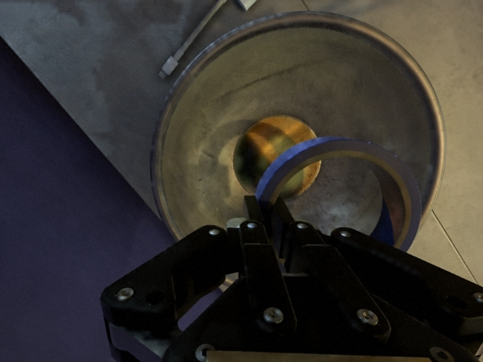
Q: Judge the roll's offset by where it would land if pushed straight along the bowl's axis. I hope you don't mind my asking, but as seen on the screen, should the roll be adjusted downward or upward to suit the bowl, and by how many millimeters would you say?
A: Upward, 19 mm
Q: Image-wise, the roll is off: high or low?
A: Low
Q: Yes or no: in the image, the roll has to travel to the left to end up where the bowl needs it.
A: Yes
